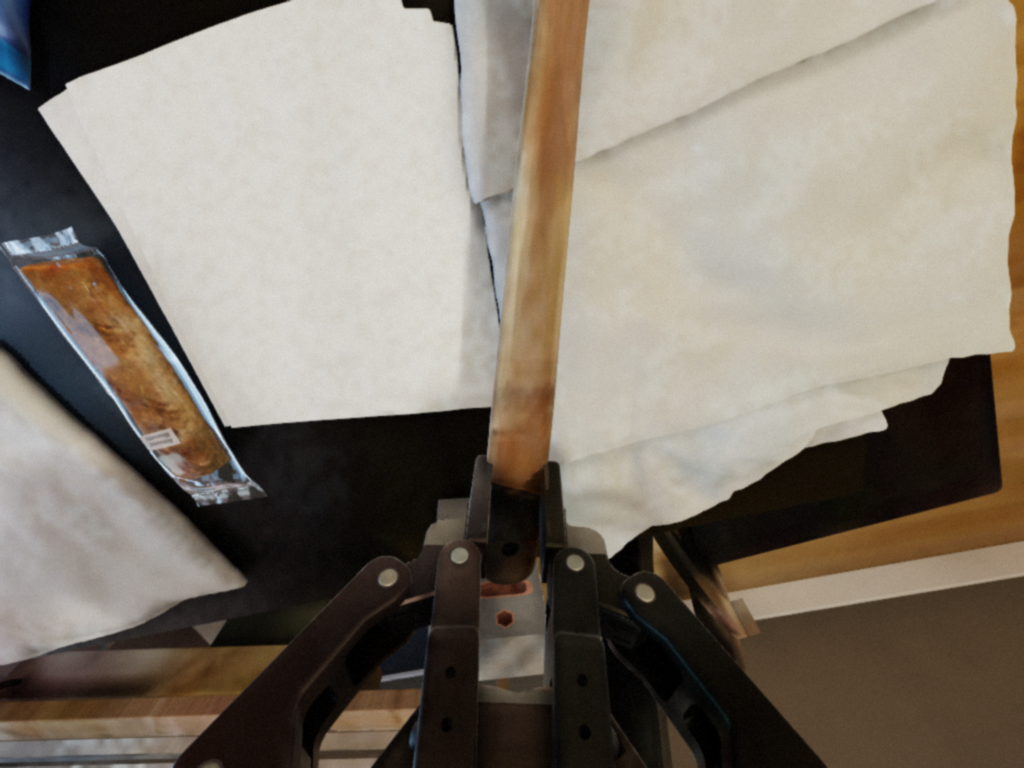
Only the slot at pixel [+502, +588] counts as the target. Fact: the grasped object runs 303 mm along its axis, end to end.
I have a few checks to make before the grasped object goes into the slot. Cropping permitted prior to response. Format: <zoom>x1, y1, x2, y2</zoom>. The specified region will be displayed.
<zoom>310, 400, 620, 710</zoom>
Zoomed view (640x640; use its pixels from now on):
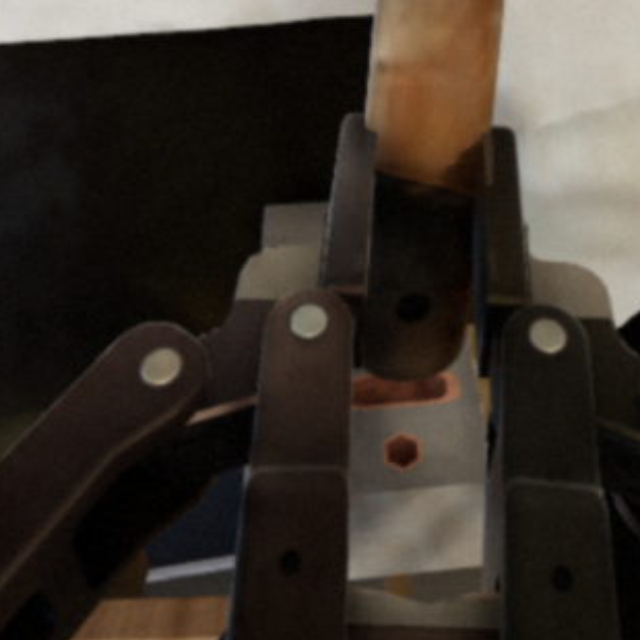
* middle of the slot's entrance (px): (396, 388)
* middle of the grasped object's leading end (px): (405, 368)
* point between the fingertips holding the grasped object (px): (425, 160)
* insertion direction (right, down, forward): [-0.01, 0.89, 0.45]
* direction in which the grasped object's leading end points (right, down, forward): [-0.07, 0.91, 0.41]
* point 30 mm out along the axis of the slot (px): (396, 296)
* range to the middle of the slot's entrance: 22.7 cm
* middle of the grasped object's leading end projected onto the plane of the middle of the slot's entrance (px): (404, 442)
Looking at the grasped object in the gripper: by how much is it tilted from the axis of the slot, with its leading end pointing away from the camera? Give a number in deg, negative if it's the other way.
-2
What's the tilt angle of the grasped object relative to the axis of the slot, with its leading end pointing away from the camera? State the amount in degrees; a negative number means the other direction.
-2
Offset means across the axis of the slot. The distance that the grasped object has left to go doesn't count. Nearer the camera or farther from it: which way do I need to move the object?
Farther from it.
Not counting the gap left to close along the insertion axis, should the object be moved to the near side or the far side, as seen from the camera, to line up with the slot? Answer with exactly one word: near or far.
far
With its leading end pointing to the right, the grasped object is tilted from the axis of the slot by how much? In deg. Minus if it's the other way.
-3
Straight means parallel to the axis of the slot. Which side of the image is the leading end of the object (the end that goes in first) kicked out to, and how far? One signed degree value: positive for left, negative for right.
3°
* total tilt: 4°
